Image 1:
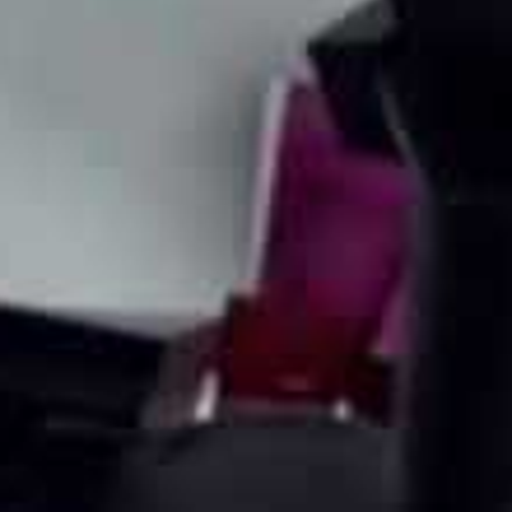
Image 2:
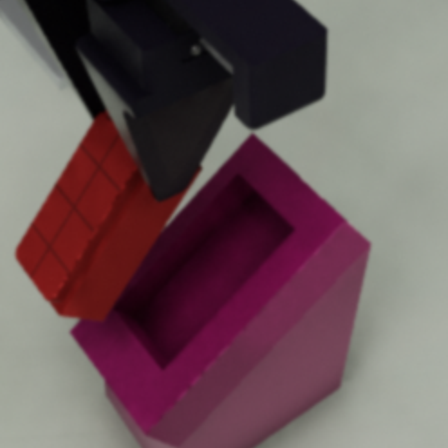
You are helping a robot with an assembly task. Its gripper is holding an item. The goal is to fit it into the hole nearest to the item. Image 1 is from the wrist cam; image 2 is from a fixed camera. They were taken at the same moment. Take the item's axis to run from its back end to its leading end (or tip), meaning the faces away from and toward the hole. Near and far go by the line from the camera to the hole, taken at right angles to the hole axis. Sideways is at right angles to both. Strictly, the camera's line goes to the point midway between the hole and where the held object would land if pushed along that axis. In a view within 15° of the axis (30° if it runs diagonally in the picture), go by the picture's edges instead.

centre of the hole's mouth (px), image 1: (342, 274)
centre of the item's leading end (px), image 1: (280, 352)
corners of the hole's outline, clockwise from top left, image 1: (302, 177), (428, 201), (373, 350), (273, 332)
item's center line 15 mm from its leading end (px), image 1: (272, 404)
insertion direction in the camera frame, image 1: [0.10, -0.79, 0.61]
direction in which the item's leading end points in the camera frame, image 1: [0.13, -0.92, 0.38]
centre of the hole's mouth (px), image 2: (201, 270)
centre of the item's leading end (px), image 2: (127, 218)
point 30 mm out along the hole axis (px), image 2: (155, 240)
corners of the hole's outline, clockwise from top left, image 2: (238, 172), (294, 229), (162, 371), (113, 308)
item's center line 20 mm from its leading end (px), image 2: (83, 208)
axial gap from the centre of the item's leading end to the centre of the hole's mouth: 31 mm
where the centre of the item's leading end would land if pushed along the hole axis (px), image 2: (174, 249)
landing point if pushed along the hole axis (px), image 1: (293, 270)
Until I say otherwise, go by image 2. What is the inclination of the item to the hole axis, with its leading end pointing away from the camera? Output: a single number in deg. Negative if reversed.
-3.0
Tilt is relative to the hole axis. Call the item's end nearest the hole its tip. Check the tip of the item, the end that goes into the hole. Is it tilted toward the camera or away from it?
Toward the camera
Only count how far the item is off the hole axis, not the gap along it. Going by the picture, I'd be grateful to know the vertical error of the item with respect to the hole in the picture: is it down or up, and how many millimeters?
Up, 1 mm
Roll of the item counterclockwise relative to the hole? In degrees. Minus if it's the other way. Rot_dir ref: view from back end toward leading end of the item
-0.6
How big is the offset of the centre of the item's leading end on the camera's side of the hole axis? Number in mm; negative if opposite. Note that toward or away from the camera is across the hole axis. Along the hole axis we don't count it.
-15
